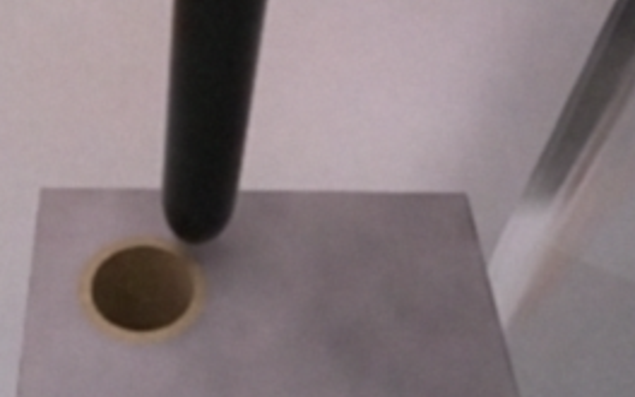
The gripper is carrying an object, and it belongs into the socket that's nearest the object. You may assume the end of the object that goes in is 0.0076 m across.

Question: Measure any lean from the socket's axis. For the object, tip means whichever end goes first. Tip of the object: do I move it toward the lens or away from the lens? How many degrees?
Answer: Away from the lens, 2°

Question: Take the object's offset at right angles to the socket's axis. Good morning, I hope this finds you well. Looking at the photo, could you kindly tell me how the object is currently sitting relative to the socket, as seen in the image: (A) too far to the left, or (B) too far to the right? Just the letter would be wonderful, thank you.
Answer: B

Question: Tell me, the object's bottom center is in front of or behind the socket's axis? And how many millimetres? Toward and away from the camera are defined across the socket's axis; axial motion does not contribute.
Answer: Behind, 5 mm

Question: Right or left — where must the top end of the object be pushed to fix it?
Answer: It must be pushed to the left.

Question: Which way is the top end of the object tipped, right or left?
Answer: It's tipped right.
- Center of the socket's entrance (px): [142, 287]
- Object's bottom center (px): [194, 236]
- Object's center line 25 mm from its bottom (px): [214, 49]
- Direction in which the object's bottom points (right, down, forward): [-0.11, 0.65, 0.76]
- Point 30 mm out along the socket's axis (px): [140, 67]
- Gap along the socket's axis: 2 mm
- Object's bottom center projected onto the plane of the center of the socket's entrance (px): [194, 244]
